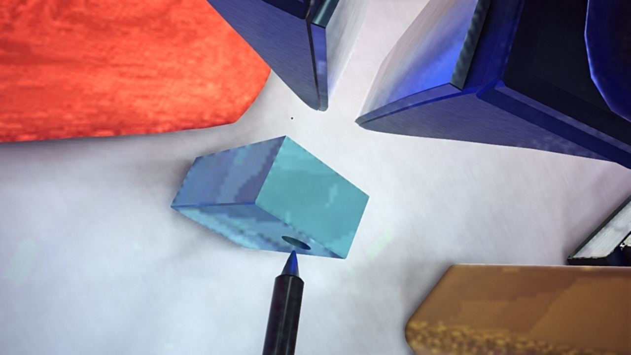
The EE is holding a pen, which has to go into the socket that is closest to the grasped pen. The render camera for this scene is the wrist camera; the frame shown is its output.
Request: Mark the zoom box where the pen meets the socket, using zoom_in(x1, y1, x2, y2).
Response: zoom_in(240, 205, 390, 355)
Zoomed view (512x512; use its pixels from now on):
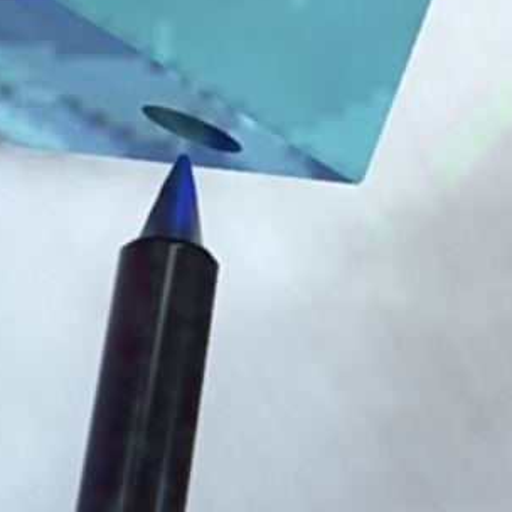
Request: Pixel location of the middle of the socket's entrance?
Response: [191, 129]
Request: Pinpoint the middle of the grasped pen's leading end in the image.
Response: [184, 155]
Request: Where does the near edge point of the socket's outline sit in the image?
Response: [196, 118]
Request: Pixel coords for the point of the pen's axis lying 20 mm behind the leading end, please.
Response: [153, 354]
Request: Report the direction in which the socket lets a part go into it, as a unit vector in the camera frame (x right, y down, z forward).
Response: [0.37, -0.86, 0.34]
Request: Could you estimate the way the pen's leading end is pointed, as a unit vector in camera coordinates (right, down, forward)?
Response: [0.12, -0.86, 0.49]
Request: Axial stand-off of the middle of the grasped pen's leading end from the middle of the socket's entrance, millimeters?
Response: 1.8 mm
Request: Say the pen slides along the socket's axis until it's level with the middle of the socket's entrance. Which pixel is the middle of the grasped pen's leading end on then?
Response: [191, 139]
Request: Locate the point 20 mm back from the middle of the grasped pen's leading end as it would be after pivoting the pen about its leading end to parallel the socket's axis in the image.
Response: [104, 346]
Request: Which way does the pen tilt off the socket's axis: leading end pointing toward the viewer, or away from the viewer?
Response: Away
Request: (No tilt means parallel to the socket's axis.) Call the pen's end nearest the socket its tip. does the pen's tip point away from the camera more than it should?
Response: yes
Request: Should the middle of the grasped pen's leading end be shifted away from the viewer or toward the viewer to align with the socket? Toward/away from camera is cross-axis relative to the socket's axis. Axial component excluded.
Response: Toward
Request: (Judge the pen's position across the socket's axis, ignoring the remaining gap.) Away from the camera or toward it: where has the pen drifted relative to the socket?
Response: Away from it
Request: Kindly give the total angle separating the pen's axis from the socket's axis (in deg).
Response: 16.5
